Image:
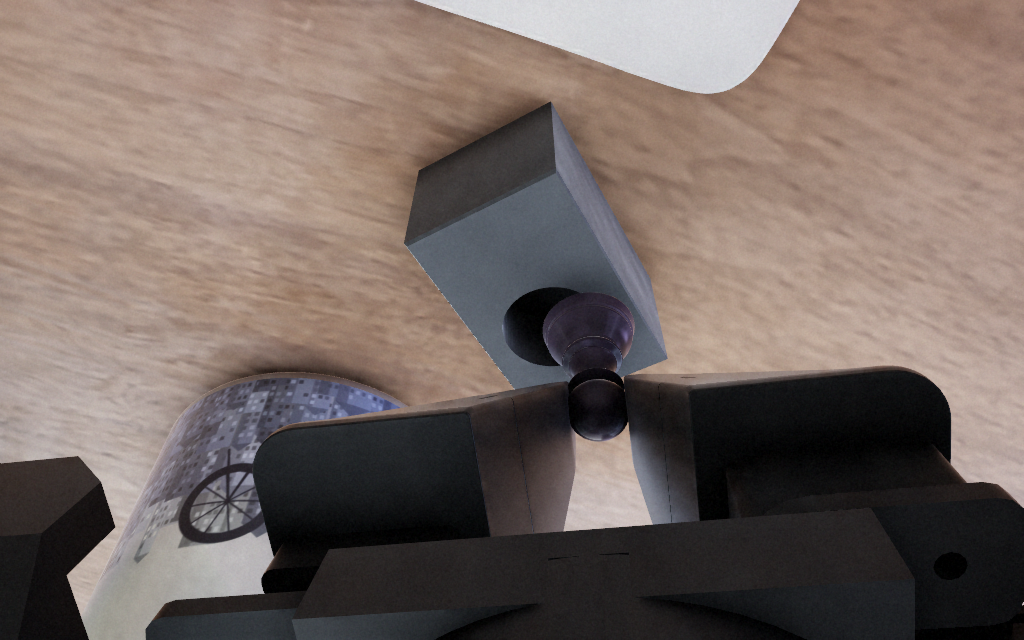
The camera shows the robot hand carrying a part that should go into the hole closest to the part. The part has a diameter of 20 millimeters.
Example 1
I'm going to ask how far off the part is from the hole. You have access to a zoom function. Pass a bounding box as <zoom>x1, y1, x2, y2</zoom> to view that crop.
<zoom>380, 170, 710, 500</zoom>
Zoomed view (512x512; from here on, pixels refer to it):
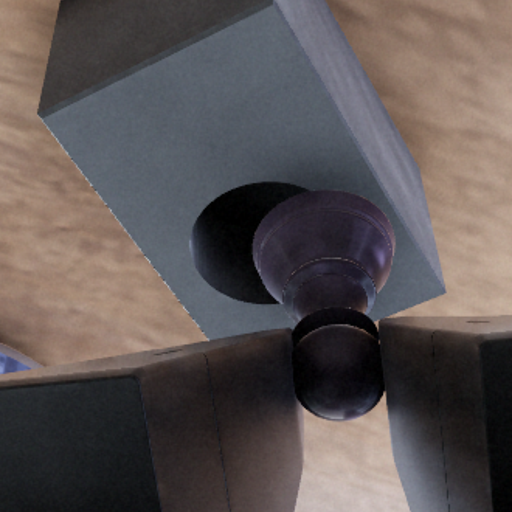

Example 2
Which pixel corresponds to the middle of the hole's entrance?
[268, 245]

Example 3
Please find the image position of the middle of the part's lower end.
[323, 246]

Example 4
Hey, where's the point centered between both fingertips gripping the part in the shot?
[348, 350]

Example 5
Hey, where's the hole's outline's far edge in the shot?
[273, 304]

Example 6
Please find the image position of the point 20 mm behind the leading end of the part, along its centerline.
[334, 342]

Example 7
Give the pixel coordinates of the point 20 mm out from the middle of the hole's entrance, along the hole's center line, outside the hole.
[272, 337]

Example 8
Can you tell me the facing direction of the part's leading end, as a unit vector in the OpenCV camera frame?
[0.00, -0.61, 0.80]

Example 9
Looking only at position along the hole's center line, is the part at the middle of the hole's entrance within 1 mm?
no

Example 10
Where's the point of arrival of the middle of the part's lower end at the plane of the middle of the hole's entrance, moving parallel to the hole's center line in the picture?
[320, 215]

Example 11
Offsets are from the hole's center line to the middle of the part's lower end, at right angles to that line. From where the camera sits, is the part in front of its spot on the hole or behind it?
in front

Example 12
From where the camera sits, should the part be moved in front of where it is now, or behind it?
behind

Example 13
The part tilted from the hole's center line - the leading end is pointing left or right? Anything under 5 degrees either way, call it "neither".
neither

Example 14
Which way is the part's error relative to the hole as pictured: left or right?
Right

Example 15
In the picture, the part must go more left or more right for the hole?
More left

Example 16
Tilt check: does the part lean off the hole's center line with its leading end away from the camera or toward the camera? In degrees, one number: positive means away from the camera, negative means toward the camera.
+1
